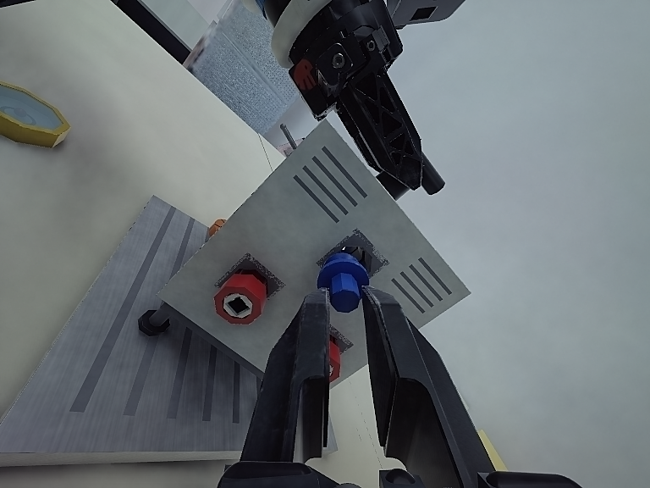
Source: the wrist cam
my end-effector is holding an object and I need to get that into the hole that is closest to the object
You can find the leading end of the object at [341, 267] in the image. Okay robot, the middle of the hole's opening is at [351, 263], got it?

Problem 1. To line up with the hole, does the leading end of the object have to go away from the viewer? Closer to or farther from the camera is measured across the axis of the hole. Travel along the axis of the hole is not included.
Yes
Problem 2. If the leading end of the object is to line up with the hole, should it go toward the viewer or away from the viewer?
Away
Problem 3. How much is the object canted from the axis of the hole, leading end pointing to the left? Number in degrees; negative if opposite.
-1
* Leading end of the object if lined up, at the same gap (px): [353, 270]
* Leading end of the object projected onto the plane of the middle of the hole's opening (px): [340, 261]
